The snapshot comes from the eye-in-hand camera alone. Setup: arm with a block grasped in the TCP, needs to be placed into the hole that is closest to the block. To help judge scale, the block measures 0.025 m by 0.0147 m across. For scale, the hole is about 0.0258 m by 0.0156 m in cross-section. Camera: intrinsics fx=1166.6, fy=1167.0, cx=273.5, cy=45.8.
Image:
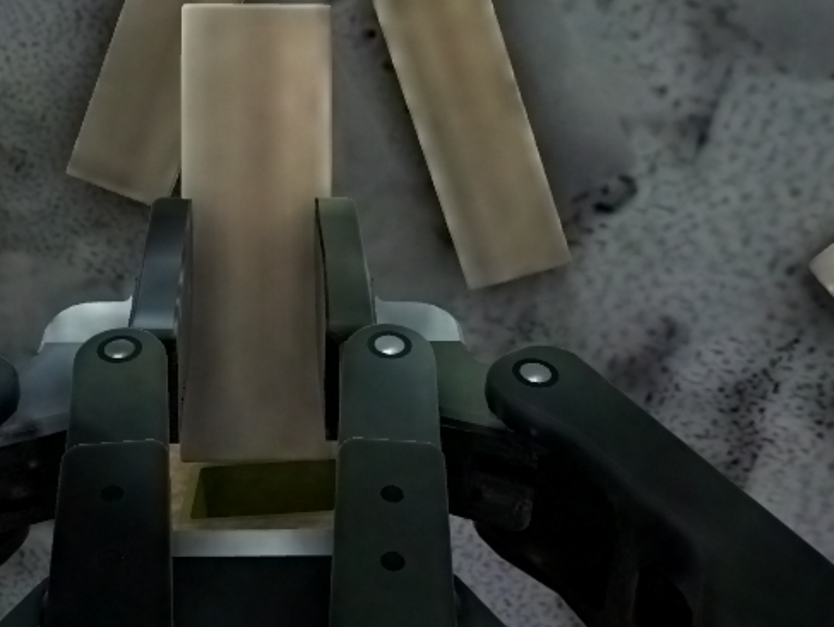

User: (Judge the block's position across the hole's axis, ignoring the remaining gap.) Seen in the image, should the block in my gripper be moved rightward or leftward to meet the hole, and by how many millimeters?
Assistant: Rightward, 0.9 mm
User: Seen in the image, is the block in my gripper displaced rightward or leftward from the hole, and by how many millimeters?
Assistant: Leftward, 0.9 mm
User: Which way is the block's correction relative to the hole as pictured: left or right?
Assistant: Right
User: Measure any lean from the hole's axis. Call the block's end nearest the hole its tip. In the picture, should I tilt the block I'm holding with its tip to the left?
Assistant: No
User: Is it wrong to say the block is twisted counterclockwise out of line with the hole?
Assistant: No
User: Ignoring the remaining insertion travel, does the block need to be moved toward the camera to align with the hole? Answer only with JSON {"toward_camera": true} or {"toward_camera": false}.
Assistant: {"toward_camera": false}
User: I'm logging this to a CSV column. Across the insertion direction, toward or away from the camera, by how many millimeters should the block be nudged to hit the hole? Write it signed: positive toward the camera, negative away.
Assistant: -10.1
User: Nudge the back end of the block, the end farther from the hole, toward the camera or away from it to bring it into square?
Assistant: Toward the camera
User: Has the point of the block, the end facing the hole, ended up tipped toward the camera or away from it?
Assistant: Toward the camera
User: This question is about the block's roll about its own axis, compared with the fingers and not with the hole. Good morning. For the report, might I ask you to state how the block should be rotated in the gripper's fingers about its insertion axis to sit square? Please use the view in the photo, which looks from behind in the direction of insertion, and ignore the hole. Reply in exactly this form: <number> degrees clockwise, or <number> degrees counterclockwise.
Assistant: 3 degrees clockwise
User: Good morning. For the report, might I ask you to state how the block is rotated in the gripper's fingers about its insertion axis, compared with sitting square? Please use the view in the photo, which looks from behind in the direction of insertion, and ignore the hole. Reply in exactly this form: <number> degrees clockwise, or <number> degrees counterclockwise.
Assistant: 3 degrees counterclockwise
